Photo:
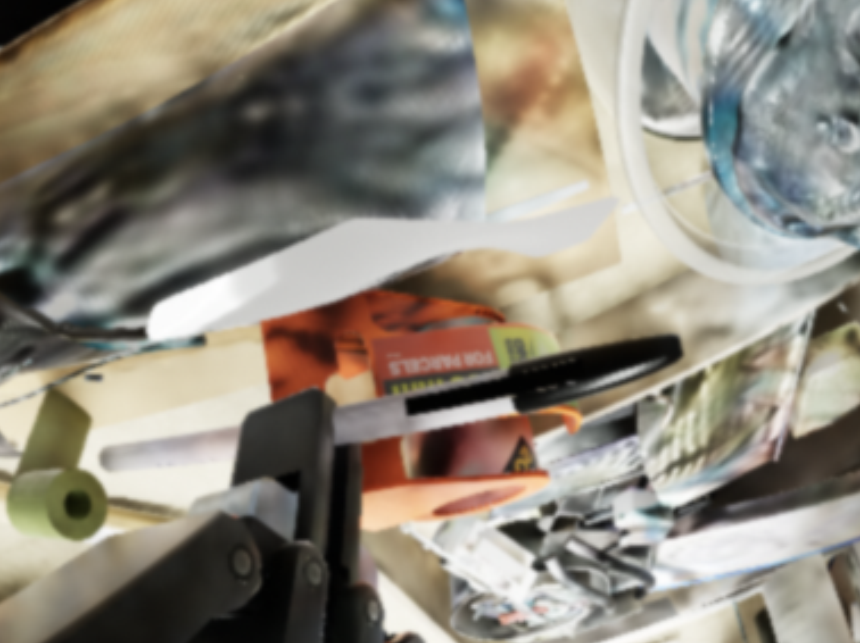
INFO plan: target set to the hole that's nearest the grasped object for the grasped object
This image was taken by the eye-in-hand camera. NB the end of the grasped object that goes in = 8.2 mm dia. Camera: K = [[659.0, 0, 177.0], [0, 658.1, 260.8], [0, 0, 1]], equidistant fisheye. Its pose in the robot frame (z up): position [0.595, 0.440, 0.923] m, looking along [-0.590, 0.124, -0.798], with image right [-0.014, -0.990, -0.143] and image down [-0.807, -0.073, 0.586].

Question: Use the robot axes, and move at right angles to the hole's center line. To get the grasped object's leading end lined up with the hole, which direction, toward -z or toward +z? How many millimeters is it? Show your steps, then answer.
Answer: Move toward the bottom of the picture ≈ 13.4 mm, along [-0.57, -0.20, 0.79]
Move away from the viewer ≈ -4.5 mm, along [-0.51, -0.67, -0.54]
z: 13.4 × 0.79 + -4.5 × -0.54 = 13.0 mm
Answer: 13.0 mm +z
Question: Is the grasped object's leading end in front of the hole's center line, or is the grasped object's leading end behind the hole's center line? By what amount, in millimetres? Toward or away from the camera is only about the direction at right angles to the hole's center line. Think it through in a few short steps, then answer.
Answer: Leading end at [108, 458], hole at [77, 504]
Gap along the axis ≈ 12.0 mm
Pushed straight in, it lands at [86, 461]
Its miss has a component of 12.2 px away from the viewer
Scale that way ≈ 2.72 px/mm
Offset = 12.2 / 2.72 = 4.5 mm
Answer: 4.5 mm behind
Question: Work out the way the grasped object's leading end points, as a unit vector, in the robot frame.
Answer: [-0.63, 0.72, -0.28]
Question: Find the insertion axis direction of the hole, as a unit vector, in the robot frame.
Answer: [-0.64, 0.71, -0.28]
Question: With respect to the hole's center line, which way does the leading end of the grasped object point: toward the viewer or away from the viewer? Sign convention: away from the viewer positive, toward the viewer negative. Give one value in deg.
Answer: -1
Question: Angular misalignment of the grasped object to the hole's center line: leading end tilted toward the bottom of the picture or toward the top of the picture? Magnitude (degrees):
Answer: 0 degrees
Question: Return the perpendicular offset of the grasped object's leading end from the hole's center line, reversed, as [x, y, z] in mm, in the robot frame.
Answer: [-5.4, 0.3, 13.0]
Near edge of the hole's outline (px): [64, 505]
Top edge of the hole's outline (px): [76, 488]
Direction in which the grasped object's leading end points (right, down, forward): [-0.67, 0.30, 0.68]
